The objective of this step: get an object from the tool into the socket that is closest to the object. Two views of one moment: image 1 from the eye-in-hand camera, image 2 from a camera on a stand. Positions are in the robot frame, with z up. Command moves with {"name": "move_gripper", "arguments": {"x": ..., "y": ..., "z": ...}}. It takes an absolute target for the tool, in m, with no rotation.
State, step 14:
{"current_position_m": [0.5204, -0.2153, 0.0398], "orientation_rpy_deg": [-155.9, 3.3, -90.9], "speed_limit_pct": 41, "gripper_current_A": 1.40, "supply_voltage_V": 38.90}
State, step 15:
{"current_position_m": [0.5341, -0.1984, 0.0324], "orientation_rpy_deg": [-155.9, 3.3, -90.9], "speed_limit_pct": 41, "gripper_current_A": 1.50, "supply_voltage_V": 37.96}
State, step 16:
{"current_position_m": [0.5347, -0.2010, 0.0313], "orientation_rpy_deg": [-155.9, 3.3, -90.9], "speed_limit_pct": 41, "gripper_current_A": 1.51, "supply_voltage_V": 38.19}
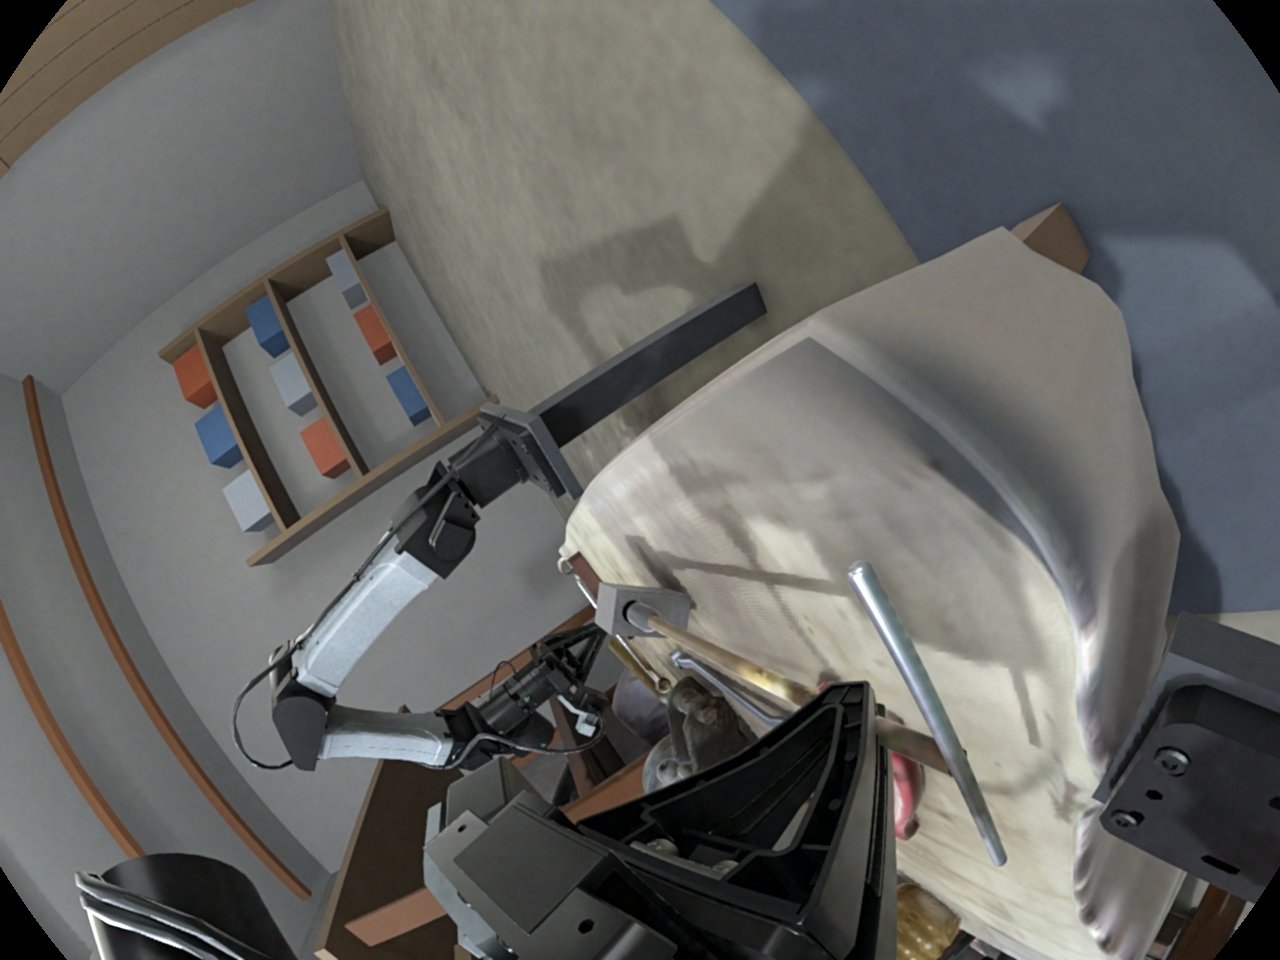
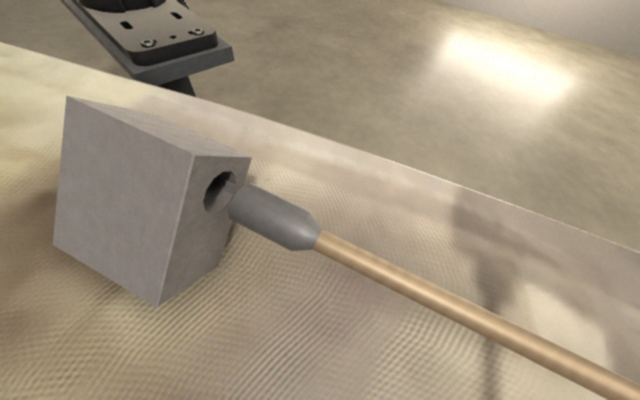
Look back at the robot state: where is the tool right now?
[0.5347, -0.2010, 0.0313]
